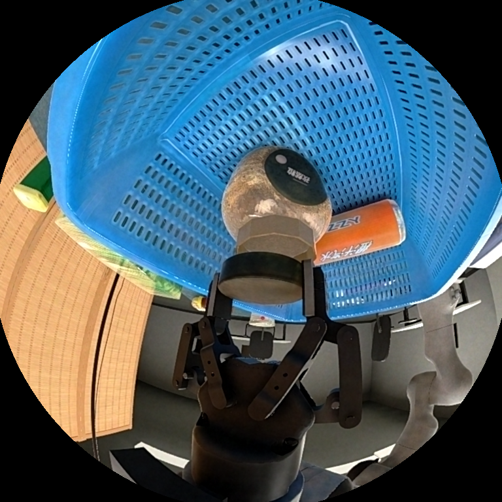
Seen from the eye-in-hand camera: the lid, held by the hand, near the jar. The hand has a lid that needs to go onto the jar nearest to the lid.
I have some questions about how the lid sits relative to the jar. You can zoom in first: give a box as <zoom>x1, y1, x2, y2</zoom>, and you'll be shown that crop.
<zoom>180, 210, 340, 370</zoom>
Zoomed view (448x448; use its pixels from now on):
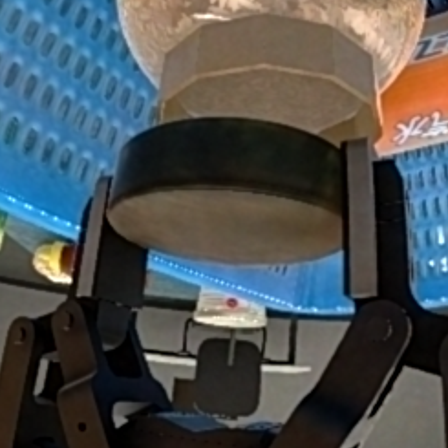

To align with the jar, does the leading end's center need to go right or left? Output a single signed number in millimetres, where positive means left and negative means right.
-7.5

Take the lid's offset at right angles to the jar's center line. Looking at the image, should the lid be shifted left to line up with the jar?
No

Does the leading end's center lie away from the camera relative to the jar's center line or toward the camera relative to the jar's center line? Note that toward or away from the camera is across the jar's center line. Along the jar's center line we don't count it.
away

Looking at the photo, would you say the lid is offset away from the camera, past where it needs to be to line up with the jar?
Yes
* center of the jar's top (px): (267, 133)
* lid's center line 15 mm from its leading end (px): (231, 228)
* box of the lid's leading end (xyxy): [118, 113, 355, 217]
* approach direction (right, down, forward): [0.10, -0.86, 0.50]
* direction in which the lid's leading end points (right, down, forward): [0.10, -0.85, 0.51]
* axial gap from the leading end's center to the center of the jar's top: 5.9 mm
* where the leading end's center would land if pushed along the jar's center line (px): (237, 157)
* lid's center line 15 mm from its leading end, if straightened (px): (231, 228)
